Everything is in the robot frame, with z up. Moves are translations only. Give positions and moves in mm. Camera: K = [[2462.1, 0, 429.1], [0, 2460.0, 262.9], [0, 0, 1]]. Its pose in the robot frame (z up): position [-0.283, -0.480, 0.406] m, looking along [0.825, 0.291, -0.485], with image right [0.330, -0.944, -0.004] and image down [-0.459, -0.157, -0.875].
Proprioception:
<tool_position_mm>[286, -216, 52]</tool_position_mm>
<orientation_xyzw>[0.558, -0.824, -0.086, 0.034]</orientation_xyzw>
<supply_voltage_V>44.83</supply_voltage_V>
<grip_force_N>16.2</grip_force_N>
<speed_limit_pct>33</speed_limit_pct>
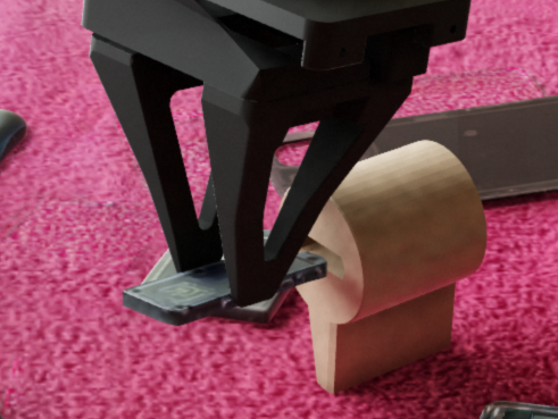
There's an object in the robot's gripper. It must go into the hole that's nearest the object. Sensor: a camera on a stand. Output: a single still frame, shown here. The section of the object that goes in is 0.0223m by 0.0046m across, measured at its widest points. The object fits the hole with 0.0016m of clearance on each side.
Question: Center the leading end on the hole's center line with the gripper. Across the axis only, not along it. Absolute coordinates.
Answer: [286, -216, 52]
